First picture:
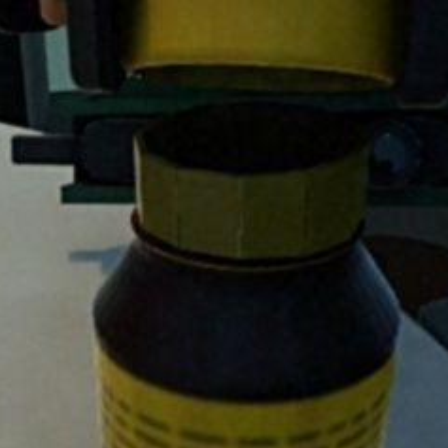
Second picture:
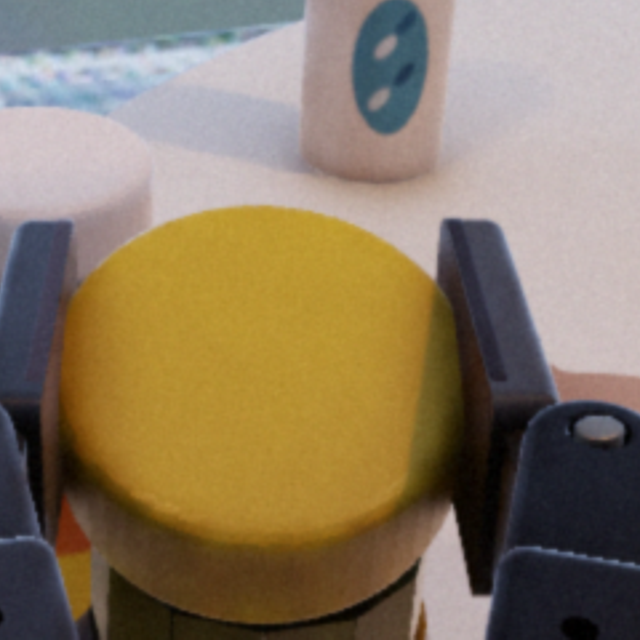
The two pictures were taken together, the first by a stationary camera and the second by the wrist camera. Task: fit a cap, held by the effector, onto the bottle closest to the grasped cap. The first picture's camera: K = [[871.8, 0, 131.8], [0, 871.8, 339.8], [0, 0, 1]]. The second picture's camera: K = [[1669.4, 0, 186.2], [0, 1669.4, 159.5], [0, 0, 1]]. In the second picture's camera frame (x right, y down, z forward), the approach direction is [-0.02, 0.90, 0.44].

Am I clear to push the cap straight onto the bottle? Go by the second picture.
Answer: No. Tilt the cap's upper end 19.9° away from the viewer, pivoting on its bottom. Then slide it straight on.
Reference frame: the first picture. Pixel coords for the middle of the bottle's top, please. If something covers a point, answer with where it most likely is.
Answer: (250, 134)
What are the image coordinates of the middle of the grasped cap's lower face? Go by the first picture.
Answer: (256, 80)
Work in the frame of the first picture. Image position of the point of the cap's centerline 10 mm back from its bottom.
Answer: (261, 9)
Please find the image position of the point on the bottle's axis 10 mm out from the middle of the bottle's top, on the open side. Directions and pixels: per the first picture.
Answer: (252, 68)
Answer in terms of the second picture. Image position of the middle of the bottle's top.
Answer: (260, 514)
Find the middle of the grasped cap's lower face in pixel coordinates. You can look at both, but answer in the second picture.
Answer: (257, 448)
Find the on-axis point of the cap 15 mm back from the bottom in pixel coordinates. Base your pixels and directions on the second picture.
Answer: (261, 362)
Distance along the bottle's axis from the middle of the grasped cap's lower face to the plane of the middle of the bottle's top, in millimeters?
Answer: 8 mm
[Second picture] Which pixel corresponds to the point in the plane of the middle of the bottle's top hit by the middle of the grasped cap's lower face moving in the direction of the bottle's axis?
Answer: (254, 511)
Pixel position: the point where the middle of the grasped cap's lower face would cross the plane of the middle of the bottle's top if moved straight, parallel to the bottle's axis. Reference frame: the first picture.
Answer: (254, 135)
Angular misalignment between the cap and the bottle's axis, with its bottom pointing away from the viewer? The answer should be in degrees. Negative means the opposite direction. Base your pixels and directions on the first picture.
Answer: -19.8
